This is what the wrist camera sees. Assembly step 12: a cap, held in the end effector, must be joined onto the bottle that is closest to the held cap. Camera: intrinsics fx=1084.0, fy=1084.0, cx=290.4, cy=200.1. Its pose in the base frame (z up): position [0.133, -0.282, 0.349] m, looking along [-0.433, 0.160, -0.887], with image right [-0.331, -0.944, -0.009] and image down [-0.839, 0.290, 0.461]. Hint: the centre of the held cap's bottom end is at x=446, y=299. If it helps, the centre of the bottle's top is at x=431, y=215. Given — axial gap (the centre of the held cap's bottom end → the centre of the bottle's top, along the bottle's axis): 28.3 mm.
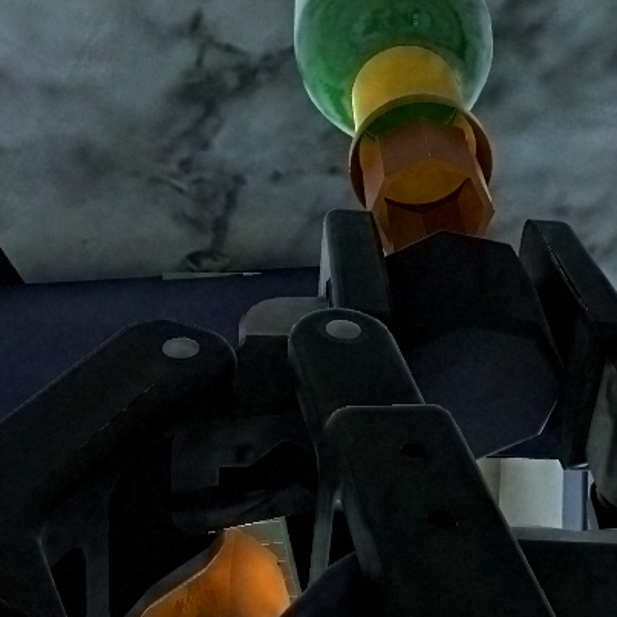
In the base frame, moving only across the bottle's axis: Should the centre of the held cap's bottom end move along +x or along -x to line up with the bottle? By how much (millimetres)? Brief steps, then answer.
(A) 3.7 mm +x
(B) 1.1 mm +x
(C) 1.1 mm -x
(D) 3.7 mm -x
Move right ≈ 0.6 mm, along [-0.09, -1.00, 0.00]
Move farther from the camera ≈ 1.0 mm, along [-1.00, 0.09, 0.00]
x: 0.6 × -0.09 + 1.0 × -1.0 = -1.1 mm
So: C

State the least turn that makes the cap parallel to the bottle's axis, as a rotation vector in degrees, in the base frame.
[0, 4, 0]

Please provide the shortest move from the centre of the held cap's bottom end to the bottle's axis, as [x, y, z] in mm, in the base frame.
[-1.1, -0.5, 0.0]

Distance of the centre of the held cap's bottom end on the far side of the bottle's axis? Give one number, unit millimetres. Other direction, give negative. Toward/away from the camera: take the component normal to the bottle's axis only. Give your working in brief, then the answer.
Leading end at x=446, y=299, bottle at x=431, y=215
Gap along the axis ≈ 28.3 mm
Pushed straight on, it lands at x=427, y=210
Its miss has a component of 5.2 px closer to the camera
Scale that way ≈ 5.04 px/mm
Offset = 5.2 / 5.04 = 1.0 mm
So: -1.0

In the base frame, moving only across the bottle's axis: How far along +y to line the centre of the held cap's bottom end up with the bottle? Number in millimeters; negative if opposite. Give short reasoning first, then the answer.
Move right ≈ 0.6 mm, along [-0.09, -1.00, 0.00]
Move farther from the camera ≈ 1.0 mm, along [-1.00, 0.09, 0.00]
y: 0.6 × -1.0 + 1.0 × 0.09 = -0.5 mm
So: -0.5

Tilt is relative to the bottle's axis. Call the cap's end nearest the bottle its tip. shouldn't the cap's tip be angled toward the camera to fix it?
no

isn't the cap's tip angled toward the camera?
yes

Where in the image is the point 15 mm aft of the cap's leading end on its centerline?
x=462, y=363

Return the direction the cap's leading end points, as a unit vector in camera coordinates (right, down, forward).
[-0.02, -0.52, 0.85]
